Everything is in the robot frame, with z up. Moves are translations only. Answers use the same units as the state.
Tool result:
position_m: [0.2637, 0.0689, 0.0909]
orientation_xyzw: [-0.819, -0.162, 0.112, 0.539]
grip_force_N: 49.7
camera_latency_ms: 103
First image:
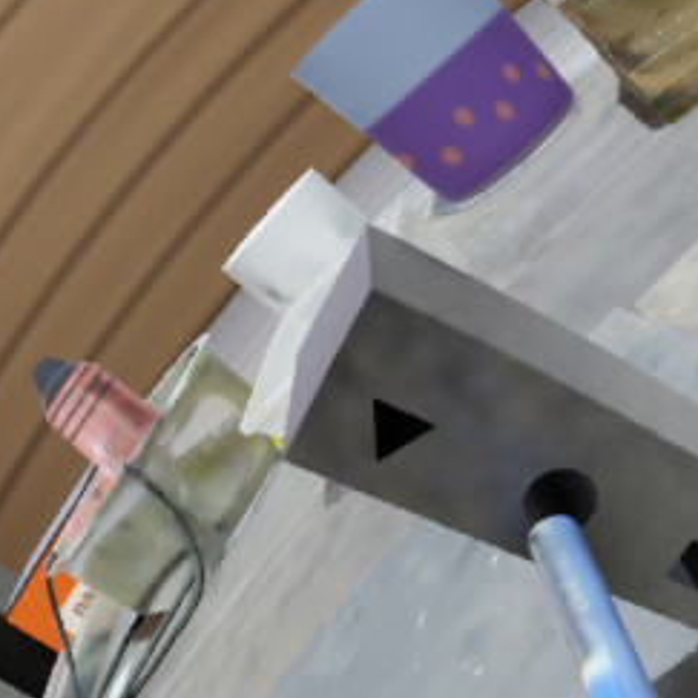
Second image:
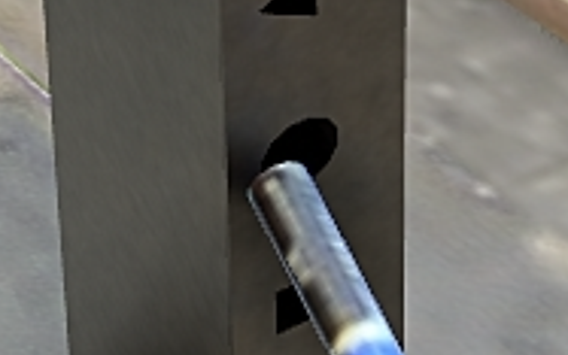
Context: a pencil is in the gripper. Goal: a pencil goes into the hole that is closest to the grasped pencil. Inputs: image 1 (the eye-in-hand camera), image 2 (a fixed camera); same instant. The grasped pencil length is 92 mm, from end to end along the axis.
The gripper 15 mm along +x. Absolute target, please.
[0.2787, 0.0689, 0.0909]
